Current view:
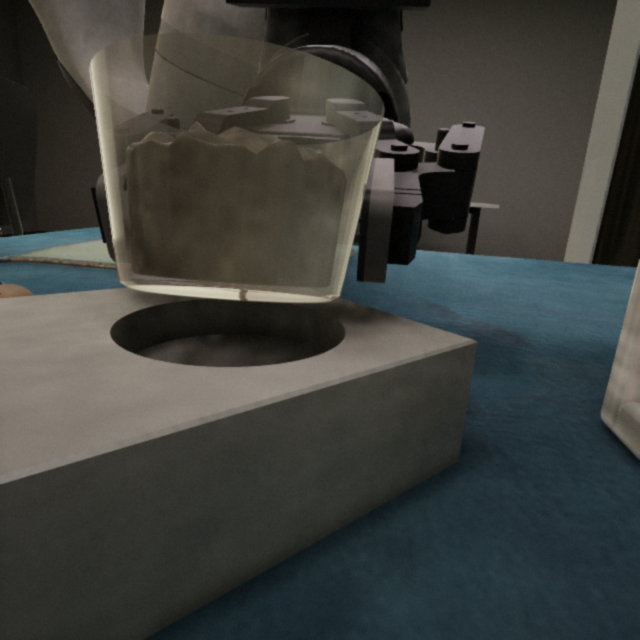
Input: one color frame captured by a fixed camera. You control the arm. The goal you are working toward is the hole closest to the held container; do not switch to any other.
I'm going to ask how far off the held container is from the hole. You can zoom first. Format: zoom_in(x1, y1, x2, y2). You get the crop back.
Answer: zoom_in(30, 50, 410, 430)
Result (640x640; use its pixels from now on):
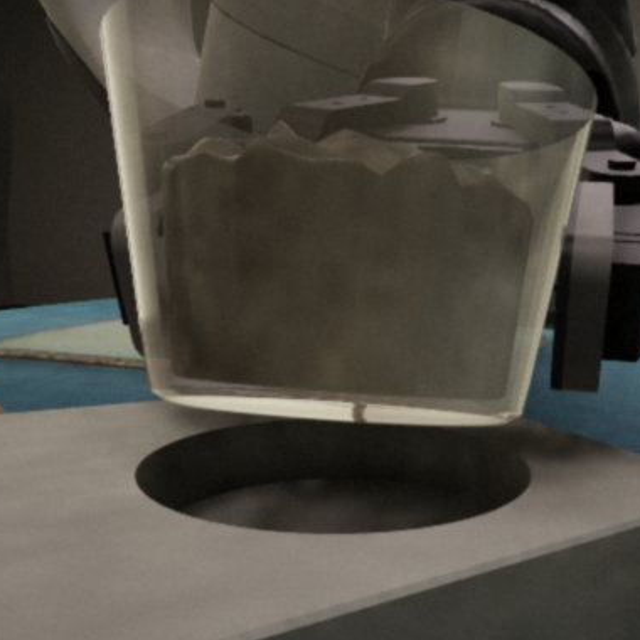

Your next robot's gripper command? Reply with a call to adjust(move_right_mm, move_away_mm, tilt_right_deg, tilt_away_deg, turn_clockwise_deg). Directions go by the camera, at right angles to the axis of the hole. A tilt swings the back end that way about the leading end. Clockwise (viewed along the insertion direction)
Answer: adjust(-0.1, -0.1, -3, -10, 0)

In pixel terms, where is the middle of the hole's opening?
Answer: (342,463)

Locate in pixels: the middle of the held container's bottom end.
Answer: (343,410)

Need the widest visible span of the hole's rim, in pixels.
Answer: 396 px

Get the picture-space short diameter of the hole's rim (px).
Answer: 115 px

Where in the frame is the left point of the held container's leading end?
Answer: (152,397)

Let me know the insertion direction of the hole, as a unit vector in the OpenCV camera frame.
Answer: [-0.06, 0.96, 0.27]

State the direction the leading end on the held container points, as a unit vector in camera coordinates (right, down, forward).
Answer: [-0.08, 0.99, 0.10]

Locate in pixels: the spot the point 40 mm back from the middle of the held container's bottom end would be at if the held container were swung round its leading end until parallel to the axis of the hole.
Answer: (345,79)

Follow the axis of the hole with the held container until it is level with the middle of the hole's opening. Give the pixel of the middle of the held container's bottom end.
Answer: (343,462)

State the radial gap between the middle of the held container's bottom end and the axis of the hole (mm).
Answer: 0 mm
